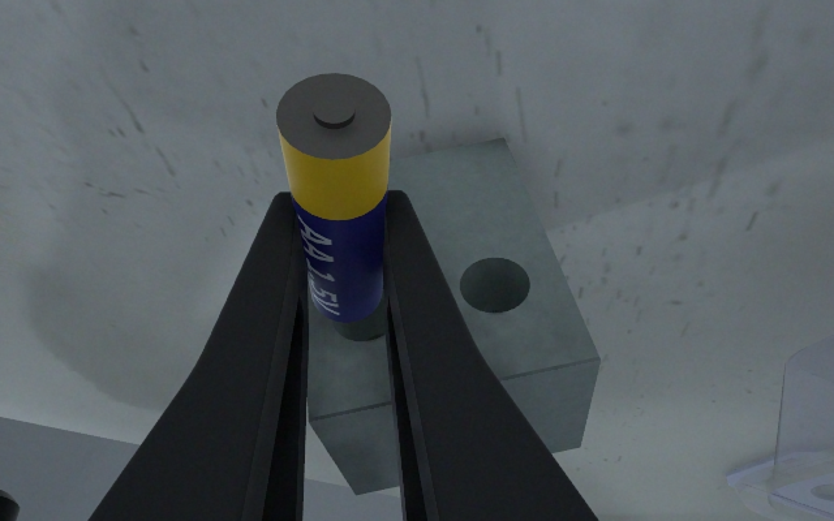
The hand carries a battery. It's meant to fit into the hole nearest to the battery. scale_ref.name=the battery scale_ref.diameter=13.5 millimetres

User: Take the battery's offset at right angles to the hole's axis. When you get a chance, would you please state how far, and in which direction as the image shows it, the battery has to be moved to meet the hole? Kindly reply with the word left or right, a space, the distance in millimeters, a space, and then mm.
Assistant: right 2.2 mm
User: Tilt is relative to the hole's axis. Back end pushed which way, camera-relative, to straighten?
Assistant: Away from the camera.
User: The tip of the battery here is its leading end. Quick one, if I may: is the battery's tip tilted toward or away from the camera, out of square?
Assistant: Away
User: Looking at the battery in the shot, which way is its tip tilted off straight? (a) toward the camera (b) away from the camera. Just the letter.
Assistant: b
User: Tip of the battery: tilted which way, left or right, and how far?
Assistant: 7° to the left
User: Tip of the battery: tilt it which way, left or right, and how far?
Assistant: 7° to the right
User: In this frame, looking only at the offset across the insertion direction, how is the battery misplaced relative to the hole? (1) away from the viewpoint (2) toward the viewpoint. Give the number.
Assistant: 2
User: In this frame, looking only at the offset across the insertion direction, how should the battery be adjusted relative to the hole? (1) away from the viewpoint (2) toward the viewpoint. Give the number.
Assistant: 1
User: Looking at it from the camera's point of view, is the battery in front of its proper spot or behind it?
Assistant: front
